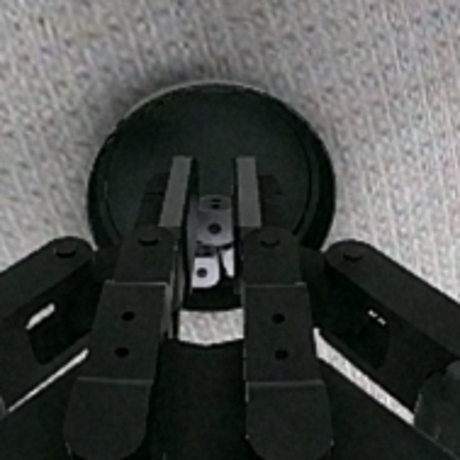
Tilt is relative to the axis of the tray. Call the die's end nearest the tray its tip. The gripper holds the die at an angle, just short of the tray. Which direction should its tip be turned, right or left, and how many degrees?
Left, 9 degrees
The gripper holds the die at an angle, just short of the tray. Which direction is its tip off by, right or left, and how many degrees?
Right, 9 degrees
